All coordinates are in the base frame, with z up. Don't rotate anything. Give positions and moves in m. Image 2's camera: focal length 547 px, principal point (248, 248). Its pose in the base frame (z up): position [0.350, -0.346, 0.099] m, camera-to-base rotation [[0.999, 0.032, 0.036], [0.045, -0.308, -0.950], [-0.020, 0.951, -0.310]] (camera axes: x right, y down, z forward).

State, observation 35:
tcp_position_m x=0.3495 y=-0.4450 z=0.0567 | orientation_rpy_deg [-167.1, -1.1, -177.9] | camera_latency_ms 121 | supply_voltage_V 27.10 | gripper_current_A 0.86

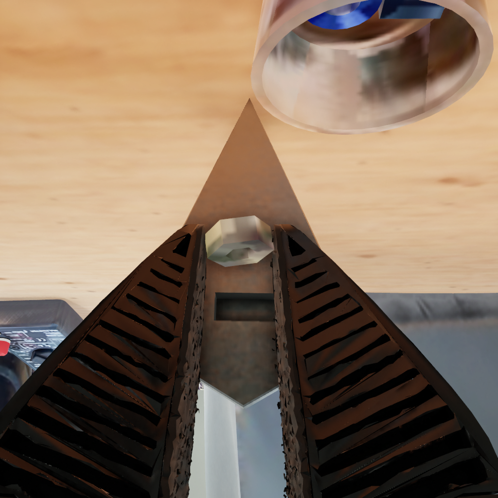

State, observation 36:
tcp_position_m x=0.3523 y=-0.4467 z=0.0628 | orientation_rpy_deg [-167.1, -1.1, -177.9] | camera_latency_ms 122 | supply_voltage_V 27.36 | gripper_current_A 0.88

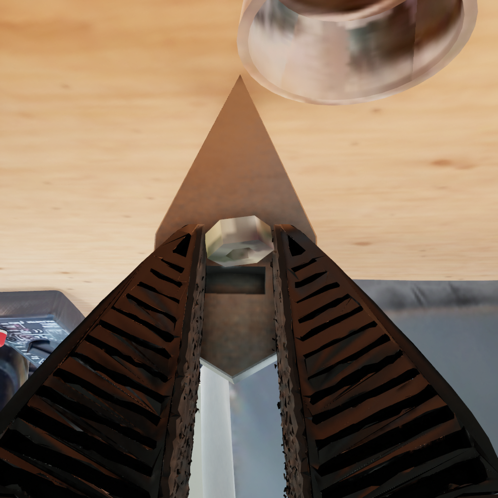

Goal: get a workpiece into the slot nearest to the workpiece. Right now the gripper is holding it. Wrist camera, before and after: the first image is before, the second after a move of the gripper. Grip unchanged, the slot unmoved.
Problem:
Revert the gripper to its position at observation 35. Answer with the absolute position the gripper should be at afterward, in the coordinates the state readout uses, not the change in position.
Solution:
x=0.3495 y=-0.4450 z=0.0567
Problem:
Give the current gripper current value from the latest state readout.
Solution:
0.88 A
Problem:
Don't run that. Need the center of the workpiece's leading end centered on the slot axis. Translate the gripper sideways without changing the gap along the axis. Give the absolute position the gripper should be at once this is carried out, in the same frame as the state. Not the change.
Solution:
x=0.3507 y=-0.4468 z=0.0627
